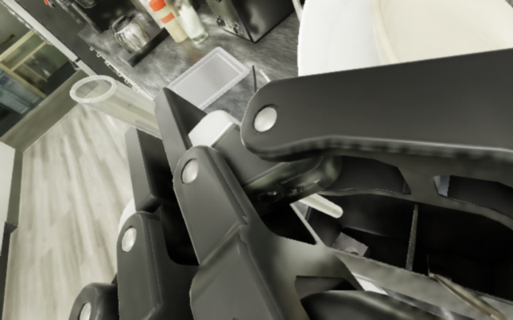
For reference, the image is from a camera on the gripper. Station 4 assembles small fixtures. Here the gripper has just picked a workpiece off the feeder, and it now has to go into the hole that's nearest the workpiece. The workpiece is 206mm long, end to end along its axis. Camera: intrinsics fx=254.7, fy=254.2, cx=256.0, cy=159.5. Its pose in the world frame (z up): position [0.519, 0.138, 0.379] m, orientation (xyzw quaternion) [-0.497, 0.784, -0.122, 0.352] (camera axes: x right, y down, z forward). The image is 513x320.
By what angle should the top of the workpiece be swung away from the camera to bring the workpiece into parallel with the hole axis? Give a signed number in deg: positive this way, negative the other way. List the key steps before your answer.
Bottom at [336, 212]
50 mm back along its center line: [314, 200]
If it were straight, that would be at [323, 185]
The difference has a component of 8.7 px closer to the camera
At about 1.22 px/mm, that's 8.7 / 1.22 = 7.1 mm
Its top leans asin(7.1 / 50) = 8° that way, so its bottom points farther from the camera
So: 8
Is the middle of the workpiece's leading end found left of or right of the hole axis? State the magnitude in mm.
6.9 mm right
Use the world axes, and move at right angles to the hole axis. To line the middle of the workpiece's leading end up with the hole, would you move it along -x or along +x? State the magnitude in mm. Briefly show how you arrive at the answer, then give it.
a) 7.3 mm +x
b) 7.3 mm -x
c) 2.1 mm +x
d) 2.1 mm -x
Move right ≈ -6.9 mm, along [0.00, -1.00, 0.00]
Move farther from the camera ≈ -7.3 mm, along [1.00, 0.00, 0.00]
x: -6.9 × 0.0 + -7.3 × 1.0 = -7.3 mm
So: b
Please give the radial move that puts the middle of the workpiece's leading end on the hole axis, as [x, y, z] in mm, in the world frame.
[-7.3, 6.9, 0.0]
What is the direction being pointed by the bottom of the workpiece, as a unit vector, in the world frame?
[0.14, -0.22, -0.97]
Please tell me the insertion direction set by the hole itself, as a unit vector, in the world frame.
[0.00, 0.00, -1.00]
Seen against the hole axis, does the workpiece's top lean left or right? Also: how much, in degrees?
12° left
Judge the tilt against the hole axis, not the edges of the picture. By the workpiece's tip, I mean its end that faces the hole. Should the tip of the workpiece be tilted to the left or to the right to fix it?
The tip should be tilted to the left.
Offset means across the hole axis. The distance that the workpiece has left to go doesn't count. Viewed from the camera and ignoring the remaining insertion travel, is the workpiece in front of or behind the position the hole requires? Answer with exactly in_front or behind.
behind
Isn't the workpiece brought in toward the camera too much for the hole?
No
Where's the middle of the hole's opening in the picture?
[351, 252]
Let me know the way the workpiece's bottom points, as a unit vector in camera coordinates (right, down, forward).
[0.57, 0.32, 0.76]
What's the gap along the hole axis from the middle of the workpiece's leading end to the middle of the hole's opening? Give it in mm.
Unclear at this size: roughly 84 to 117 mm. A closer look would help.
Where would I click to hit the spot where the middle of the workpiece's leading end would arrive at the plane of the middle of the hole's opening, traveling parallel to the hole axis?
[353, 244]
